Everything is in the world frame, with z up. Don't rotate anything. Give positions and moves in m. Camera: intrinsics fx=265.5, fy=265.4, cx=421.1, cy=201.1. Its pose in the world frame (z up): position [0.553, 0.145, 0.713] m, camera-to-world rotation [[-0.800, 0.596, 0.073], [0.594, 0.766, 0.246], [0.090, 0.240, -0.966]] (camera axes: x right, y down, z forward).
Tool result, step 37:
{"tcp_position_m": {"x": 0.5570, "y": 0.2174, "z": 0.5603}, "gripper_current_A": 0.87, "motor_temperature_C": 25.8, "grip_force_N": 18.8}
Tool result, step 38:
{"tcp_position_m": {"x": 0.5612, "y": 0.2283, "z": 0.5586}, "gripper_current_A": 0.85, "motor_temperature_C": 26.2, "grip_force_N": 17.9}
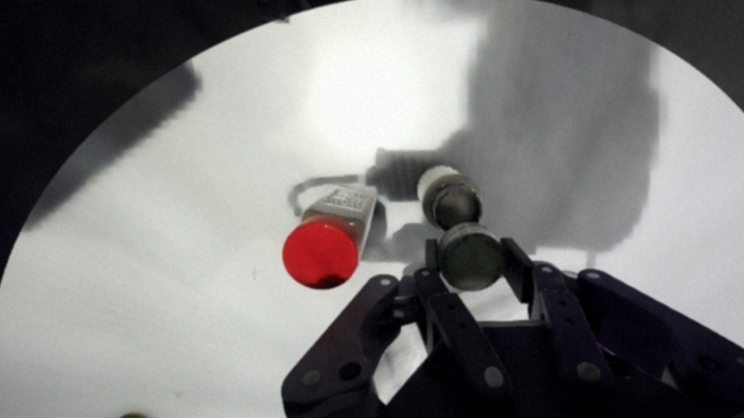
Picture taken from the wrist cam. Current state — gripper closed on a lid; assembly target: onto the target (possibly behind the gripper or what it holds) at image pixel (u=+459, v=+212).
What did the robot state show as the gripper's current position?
{"x": 0.5612, "y": 0.2283, "z": 0.5586}
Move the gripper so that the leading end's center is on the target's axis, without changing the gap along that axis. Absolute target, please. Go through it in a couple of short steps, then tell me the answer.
Now at {"x": 0.5612, "y": 0.2283, "z": 0.5586}
Move by {"x": -0.0105, "y": -0.0164, "z": 0.0000}
x: 0.5612 - 0.0105 = 0.5507
y: 0.2283 - 0.0164 = 0.2119
z: 0.5586 + 0.0000 = 0.5586
So: {"x": 0.5507, "y": 0.2119, "z": 0.5586}
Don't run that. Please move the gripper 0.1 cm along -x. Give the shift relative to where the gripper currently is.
{"x": -0.0010, "y": 0.0000, "z": 0.0000}
